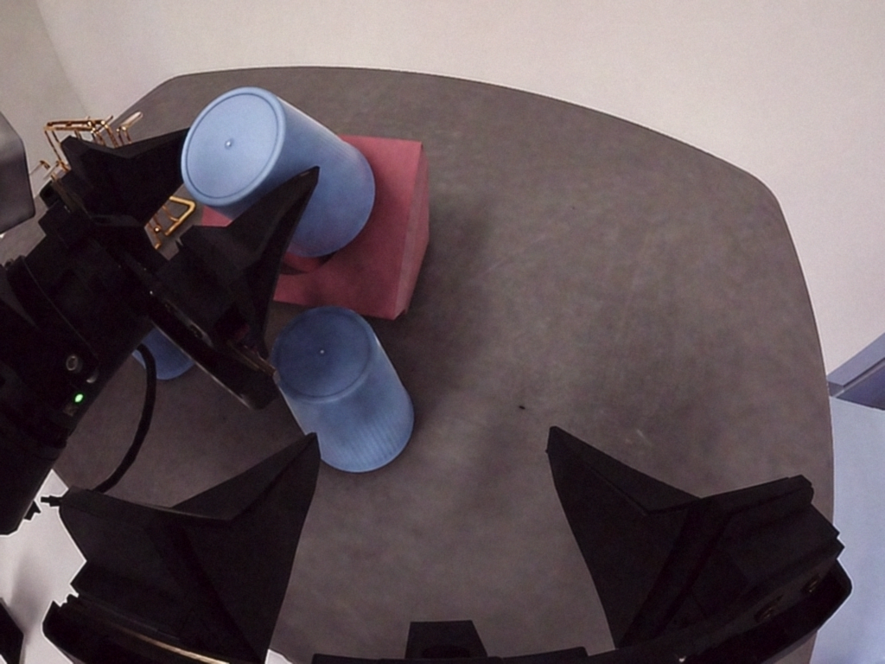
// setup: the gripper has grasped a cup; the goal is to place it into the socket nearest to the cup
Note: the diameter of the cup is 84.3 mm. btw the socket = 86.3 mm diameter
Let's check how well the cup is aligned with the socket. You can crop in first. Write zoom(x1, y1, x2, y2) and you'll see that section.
zoom(200, 50, 490, 340)
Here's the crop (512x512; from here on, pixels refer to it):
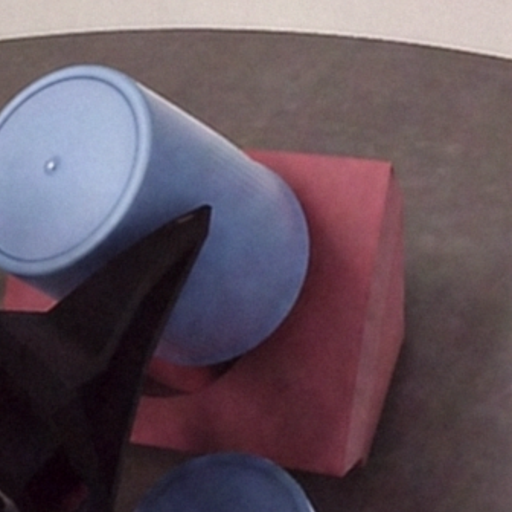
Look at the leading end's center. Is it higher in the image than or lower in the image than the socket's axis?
higher
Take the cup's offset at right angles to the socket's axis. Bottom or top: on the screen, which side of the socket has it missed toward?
top
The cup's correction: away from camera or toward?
Away from the camera.
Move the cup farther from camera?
Yes
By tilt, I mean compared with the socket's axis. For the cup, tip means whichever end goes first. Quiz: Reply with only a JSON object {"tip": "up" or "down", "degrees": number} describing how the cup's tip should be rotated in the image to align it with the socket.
{"tip": "up", "degrees": 5}
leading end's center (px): x=204, y=258
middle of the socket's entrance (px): x=163, y=291
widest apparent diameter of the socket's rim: 213 px
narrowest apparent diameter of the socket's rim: 187 px
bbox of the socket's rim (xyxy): [74, 187, 264, 397]
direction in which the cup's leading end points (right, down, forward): [0.06, -0.10, 0.99]
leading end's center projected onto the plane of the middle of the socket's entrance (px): x=210, y=260
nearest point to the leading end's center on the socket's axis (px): x=157, y=290
